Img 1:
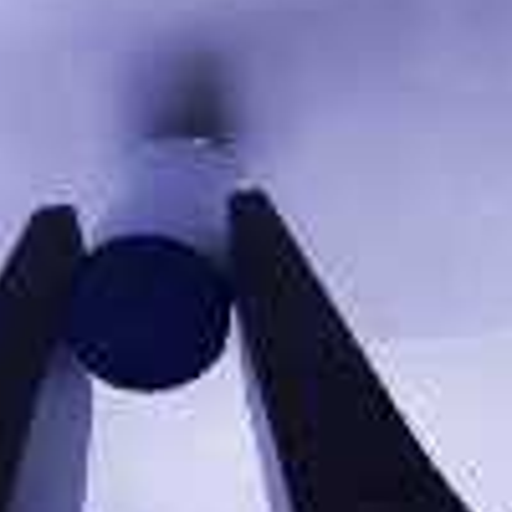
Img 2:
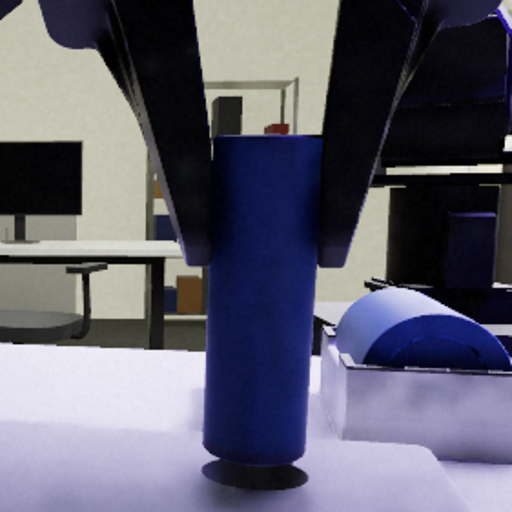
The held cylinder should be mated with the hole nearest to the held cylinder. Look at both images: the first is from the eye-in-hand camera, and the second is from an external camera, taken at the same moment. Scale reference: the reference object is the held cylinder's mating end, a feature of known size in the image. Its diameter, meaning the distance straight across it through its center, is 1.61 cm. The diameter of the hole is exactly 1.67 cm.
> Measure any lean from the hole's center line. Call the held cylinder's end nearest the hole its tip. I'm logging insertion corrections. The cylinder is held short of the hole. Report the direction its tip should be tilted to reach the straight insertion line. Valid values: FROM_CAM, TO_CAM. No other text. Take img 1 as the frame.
TO_CAM
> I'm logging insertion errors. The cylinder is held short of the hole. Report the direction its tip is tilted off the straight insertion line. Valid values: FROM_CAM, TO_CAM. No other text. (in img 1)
FROM_CAM
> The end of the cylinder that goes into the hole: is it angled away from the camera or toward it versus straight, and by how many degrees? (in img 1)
Away from the camera, 5°
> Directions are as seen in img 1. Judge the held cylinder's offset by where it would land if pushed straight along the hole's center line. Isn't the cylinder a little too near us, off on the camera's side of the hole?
Yes
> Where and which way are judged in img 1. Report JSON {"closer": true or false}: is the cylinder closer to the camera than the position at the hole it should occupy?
{"closer": true}
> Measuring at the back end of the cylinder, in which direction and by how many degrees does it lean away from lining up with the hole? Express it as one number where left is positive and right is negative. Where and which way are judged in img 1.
+2°
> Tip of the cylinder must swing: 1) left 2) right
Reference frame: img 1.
1
